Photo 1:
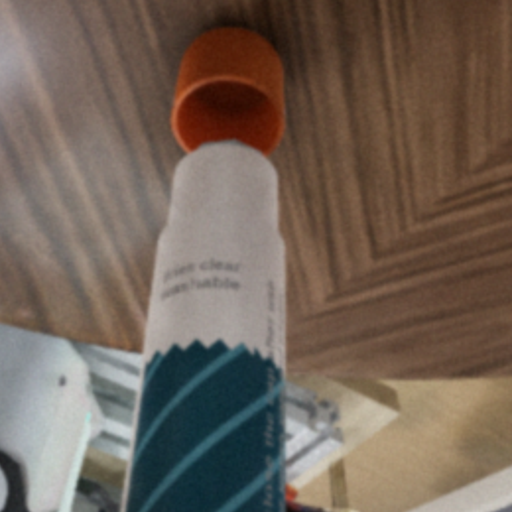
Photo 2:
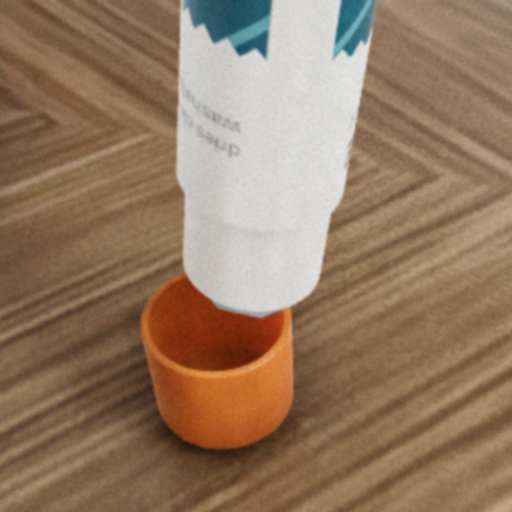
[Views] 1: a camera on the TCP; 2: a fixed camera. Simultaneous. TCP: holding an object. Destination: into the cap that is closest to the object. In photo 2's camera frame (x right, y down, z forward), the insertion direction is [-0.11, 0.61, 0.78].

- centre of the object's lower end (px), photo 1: (227,168)
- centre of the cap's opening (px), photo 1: (228,124)
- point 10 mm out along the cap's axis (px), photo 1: (226,150)
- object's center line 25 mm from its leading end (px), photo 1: (221,255)
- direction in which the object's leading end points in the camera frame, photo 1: [-0.02, -0.72, 0.69]
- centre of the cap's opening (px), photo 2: (216,319)
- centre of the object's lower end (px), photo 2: (251,278)
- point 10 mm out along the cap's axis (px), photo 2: (212,281)
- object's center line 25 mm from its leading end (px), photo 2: (262,166)
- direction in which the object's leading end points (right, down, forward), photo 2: [-0.23, 0.64, 0.73]
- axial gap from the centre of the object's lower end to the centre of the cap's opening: 8 mm
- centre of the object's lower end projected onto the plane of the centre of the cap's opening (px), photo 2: (253,307)
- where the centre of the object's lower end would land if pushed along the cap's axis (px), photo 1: (228,147)

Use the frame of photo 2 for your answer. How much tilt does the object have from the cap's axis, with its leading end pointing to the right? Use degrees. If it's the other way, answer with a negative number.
-7.4

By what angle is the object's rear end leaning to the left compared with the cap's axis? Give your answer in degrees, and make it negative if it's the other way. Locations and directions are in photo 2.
-7.4

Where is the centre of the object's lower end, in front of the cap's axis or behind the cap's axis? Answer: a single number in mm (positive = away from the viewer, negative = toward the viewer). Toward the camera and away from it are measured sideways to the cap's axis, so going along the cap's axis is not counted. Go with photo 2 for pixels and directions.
+2

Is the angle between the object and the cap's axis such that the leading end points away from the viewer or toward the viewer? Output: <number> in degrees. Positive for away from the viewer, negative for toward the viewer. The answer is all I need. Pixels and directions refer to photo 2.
-1.7

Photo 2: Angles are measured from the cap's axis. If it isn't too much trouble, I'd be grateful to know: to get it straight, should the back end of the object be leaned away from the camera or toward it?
Toward
